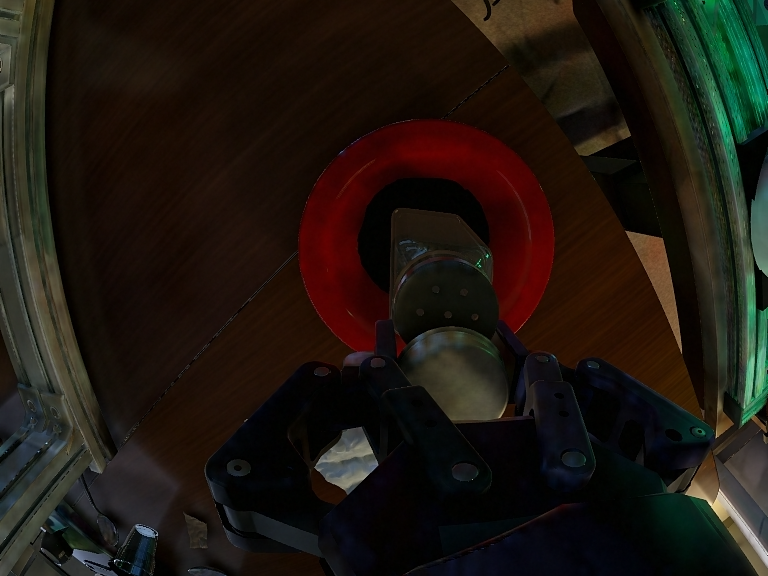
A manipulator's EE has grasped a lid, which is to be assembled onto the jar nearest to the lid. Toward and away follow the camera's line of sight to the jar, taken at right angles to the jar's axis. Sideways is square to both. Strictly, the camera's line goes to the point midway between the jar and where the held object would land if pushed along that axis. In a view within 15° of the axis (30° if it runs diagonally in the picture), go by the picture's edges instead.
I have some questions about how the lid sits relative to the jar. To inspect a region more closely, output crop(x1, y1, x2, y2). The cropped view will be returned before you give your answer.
crop(260, 150, 640, 530)
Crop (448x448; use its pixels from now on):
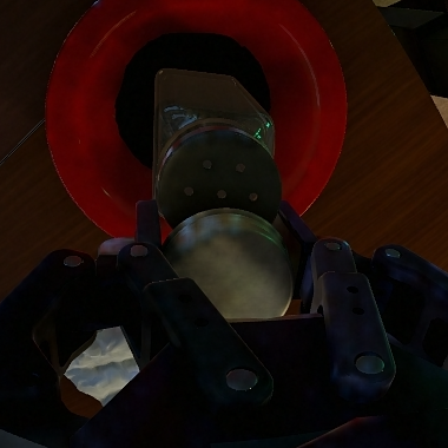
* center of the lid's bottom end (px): (224, 271)
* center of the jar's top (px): (221, 195)
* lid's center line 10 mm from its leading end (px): (229, 288)
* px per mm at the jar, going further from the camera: 2.8
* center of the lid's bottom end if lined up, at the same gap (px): (224, 202)
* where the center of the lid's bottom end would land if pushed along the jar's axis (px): (221, 263)
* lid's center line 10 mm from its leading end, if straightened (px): (229, 288)

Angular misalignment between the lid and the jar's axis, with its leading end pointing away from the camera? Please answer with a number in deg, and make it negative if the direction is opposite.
0

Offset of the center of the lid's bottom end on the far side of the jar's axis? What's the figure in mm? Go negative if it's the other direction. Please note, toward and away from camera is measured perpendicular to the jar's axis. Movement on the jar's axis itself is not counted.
24.5

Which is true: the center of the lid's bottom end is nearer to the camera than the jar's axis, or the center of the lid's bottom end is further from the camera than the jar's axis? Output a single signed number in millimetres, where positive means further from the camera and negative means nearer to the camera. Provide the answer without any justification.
24.5

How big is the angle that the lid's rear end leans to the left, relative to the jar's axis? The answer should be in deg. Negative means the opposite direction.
-1
